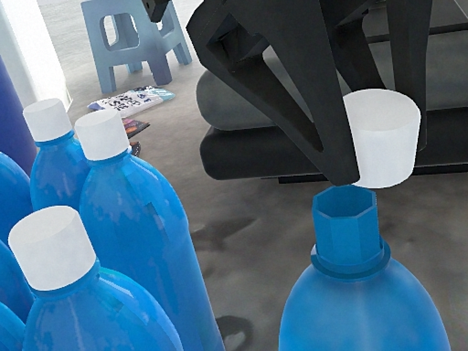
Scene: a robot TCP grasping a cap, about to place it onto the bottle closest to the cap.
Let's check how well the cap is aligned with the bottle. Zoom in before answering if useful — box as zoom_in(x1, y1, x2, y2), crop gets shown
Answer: zoom_in(258, 50, 468, 260)
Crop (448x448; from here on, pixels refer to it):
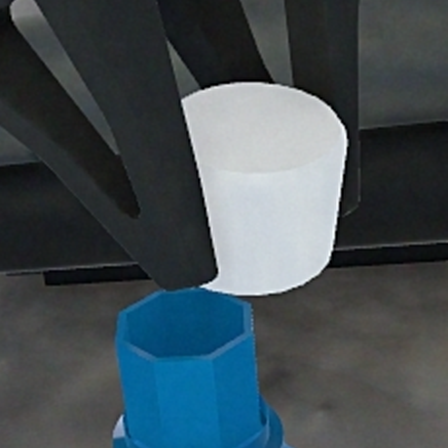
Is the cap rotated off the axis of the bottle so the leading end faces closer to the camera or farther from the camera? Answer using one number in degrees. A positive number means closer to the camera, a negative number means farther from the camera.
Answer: -10
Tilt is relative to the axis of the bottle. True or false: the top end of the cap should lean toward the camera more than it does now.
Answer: False
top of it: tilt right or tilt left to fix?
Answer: left
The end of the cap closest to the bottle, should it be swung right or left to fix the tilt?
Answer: It should be swung right.
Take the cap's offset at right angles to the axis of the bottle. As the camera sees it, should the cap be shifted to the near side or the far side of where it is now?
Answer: the near side
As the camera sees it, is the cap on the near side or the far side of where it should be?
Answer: the far side
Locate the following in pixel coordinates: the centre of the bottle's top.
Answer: (183, 323)
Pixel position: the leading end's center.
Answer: (242, 239)
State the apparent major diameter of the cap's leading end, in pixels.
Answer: 176 px
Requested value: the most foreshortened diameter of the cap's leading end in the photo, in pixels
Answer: 104 px
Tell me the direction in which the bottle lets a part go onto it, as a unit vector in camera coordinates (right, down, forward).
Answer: [0.20, 0.86, 0.46]
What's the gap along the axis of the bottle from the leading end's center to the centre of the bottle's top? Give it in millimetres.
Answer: 9.5 mm
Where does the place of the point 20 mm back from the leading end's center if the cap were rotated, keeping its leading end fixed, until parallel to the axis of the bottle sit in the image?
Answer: (234, 137)
